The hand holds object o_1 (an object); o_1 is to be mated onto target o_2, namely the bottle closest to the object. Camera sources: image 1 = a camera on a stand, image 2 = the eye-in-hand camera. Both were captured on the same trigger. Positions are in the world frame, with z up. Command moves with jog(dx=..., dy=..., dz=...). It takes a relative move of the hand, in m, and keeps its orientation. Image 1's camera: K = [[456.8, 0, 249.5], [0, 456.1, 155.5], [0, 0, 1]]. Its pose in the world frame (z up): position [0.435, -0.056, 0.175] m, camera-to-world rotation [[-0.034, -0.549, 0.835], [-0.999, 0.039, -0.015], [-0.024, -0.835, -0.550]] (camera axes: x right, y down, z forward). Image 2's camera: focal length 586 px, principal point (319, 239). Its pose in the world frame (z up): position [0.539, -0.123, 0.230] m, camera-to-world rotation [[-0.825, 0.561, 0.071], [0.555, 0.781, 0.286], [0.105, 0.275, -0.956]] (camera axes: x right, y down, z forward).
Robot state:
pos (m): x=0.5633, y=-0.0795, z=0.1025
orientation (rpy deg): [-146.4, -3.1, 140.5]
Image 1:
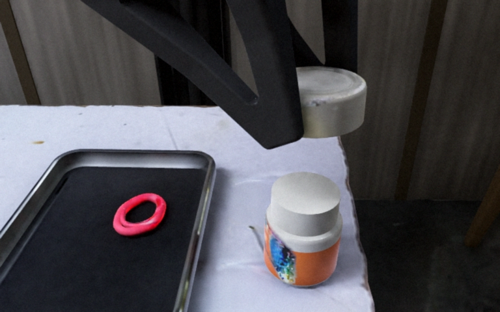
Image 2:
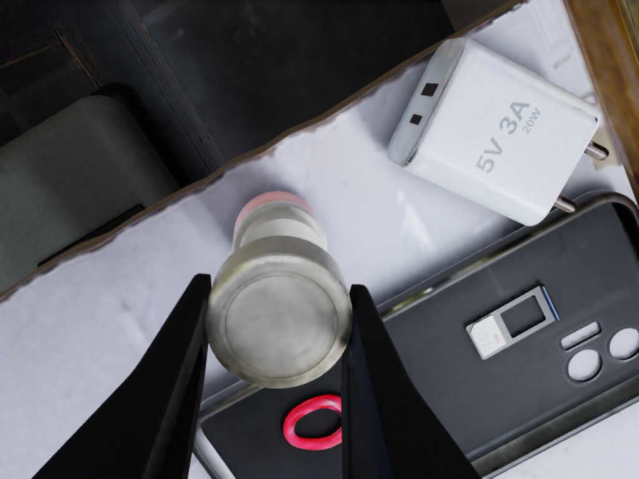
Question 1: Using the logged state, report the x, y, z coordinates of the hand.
x=0.5633, y=-0.0795, z=0.1025

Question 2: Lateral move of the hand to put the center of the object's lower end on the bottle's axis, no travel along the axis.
jog(dx=-0.0015, dy=0.0012, dz=0.0000)

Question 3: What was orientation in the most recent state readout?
[-146.4, -3.1, 140.5]
